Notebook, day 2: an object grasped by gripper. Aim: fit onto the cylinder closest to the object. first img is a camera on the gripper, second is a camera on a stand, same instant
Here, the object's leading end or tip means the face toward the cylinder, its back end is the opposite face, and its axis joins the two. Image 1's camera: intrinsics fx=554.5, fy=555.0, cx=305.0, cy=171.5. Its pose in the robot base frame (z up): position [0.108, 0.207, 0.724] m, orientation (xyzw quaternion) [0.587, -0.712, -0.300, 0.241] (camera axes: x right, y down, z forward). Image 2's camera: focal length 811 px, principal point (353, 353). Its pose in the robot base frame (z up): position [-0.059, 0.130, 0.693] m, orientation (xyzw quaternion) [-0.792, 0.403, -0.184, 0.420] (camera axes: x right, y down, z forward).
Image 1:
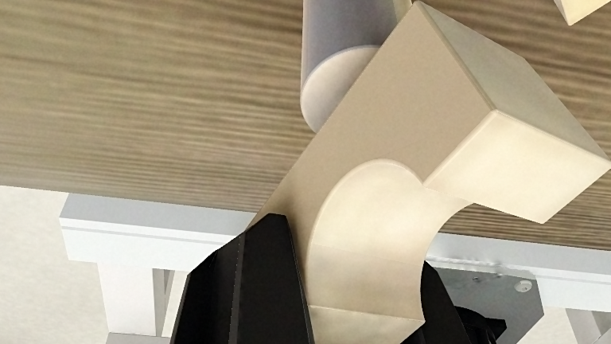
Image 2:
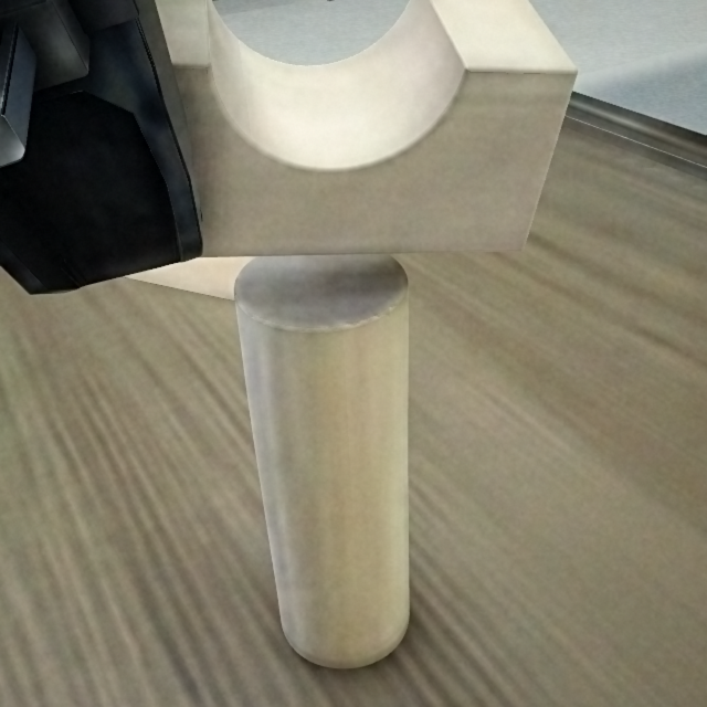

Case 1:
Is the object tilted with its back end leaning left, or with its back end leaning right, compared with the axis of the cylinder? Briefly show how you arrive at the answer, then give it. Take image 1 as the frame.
Leading end at (373, 151)
20 mm back along its center line: (406, 225)
If it were straight, that would be at (381, 227)
The difference has a component of 25.4 px right
At about 5.57 px/mm, that's 25.4 / 5.57 = 4.6 mm
Its back end leans asin(4.6 / 20) = 13° that way, so its leading end points left
Answer: right
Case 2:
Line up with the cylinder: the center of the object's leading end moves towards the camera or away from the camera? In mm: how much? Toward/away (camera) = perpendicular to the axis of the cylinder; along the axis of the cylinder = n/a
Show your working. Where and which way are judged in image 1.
Image 1: leading end at (373, 151), cylinder at (366, 104)
Image 2: leading end at (312, 197), cylinder at (320, 277)
Let g be the gap along the axis, d the offset away from image 1's camera, and s the offset to the right in image 1
s ≈ 0.2 mm
In image 1 it looks 9.8 mm out along the axis: 0.62 g + 0.78 d = 9.8
In image 2 it looks 12.6 mm out along the axis: 0.87 g - 0.36 d - 0.34 s = 12.6
Solving: g = 14.9 mm, d = 0.7 mm
Answer: 0.7 mm towards
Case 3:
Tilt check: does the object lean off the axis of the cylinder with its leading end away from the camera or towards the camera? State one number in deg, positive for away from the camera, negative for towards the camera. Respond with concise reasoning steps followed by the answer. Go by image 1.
If it were straight, the object would be seen about 44° from end-on
It's seen about 48° from end-on
Its back end leans 48 - 44 = 4° away from the camera, so its leading end points towards the camera
Answer: -4
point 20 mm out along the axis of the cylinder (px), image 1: (373, 167)
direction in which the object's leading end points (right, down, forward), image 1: [-0.22, -0.70, 0.68]
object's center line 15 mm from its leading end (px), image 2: (318, 111)
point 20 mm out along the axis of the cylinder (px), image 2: (311, 165)
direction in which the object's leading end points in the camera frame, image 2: [-0.10, 0.69, 0.71]
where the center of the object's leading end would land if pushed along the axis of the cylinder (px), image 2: (318, 279)
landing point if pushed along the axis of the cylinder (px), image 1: (368, 106)
